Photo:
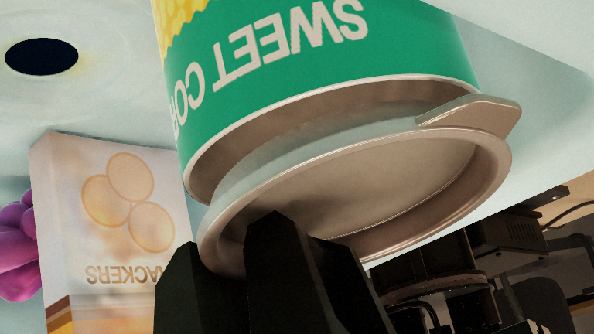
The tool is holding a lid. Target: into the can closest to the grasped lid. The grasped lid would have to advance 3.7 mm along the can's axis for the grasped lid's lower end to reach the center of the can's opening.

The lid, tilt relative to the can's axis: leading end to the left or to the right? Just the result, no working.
Left
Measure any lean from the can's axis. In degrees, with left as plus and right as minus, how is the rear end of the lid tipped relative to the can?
-3°
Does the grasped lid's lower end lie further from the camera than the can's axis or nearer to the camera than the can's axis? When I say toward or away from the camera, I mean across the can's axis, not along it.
Further
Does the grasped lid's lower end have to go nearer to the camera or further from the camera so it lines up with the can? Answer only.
Nearer
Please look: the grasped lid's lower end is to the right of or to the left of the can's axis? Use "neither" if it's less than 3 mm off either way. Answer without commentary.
neither
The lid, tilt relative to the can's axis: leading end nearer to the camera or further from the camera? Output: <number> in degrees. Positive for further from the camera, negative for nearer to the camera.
5
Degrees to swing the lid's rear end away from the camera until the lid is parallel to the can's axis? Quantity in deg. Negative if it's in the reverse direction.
5
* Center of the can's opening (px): (335, 157)
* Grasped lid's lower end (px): (343, 179)
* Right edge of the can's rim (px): (479, 117)
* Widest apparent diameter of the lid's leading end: 278 px
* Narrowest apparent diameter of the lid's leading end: 114 px
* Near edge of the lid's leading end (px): (324, 113)
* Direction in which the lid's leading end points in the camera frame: [-0.27, -0.86, 0.44]
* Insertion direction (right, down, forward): [-0.23, -0.91, 0.36]
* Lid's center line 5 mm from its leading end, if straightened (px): (350, 202)
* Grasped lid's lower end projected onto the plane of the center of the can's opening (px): (339, 163)
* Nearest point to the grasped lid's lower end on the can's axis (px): (340, 174)
